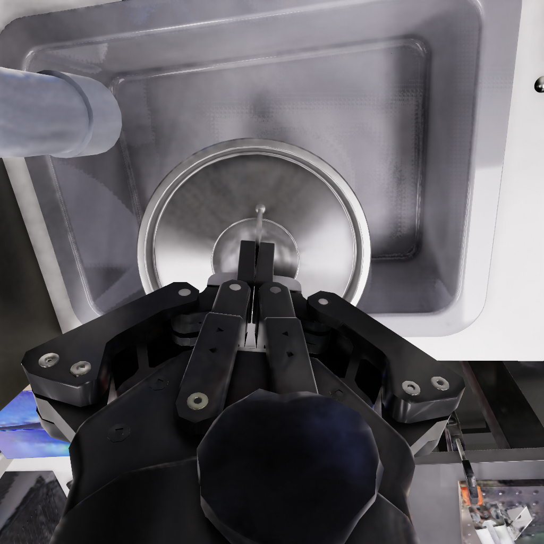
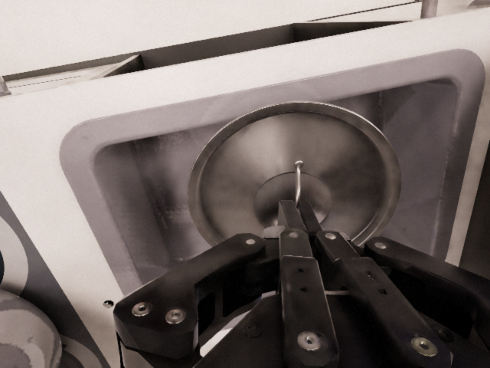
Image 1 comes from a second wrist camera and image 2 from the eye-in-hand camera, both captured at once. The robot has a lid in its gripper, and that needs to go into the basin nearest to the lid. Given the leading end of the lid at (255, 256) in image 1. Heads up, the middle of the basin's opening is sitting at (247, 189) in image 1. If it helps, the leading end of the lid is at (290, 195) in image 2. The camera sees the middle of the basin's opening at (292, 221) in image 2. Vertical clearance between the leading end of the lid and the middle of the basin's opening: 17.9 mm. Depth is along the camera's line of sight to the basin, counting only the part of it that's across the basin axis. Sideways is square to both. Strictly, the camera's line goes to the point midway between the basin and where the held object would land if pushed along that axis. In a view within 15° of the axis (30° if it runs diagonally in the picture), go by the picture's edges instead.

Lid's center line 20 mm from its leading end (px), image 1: (255, 267)
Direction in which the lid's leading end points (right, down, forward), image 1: [-0.04, -0.29, 0.96]
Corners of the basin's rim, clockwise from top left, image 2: (81, 149), (464, 73), (429, 267), (162, 333)
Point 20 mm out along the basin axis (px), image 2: (301, 238)
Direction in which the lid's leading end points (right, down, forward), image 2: [0.02, -0.56, 0.83]
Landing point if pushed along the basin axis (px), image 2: (282, 181)
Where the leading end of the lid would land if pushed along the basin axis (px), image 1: (261, 245)
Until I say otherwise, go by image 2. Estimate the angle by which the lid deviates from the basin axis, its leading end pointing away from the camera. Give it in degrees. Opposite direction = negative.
-1
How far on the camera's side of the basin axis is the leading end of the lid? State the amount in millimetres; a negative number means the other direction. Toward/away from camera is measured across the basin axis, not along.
32
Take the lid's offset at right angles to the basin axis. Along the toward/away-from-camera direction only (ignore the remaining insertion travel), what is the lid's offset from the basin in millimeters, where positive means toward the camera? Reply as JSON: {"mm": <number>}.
{"mm": 32}
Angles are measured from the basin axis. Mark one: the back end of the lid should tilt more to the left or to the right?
right
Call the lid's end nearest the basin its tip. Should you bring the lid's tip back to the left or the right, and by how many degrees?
The left, 12°
